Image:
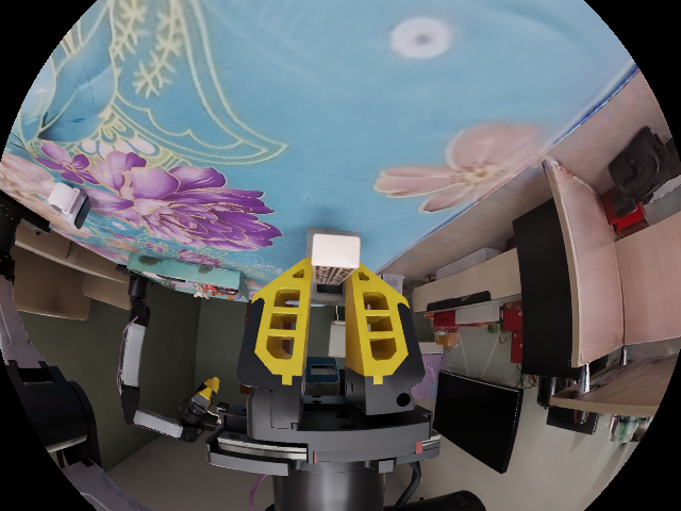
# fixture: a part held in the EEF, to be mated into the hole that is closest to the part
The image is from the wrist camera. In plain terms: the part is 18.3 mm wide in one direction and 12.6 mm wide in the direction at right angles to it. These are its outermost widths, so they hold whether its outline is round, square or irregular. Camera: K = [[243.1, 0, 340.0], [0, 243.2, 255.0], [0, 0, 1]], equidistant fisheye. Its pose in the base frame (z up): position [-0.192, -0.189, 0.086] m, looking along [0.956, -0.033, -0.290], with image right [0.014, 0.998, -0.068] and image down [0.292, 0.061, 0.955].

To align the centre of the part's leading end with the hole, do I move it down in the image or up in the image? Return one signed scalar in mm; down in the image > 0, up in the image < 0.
4
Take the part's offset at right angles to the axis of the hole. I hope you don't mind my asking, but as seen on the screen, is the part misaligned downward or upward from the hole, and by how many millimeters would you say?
Upward, 4 mm
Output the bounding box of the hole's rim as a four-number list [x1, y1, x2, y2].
[316, 270, 348, 294]
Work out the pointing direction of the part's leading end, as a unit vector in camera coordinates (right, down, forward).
[-0.10, 0.20, 0.98]
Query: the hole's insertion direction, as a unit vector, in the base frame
[0.99, -0.13, 0.00]
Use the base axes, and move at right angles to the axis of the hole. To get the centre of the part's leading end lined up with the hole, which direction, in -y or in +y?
+y
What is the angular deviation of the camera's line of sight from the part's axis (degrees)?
7°
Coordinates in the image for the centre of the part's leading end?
x=326, y=275
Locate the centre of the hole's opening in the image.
x=332, y=282
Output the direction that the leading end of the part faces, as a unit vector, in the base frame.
[0.99, -0.12, -0.09]
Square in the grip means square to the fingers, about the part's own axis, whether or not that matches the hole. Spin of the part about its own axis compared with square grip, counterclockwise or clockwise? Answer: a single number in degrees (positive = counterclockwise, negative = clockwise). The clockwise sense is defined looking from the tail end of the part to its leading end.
-2
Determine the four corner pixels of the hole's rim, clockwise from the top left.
x=318, y=270, x=348, y=272, x=346, y=294, x=316, y=292
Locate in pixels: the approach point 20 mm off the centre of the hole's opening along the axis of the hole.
x=334, y=277
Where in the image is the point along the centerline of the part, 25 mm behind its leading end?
x=328, y=270
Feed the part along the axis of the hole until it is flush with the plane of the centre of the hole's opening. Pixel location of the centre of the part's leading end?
x=326, y=277
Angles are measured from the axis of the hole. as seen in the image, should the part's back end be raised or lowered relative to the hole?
it should be raised.
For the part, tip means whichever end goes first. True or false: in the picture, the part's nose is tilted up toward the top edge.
True
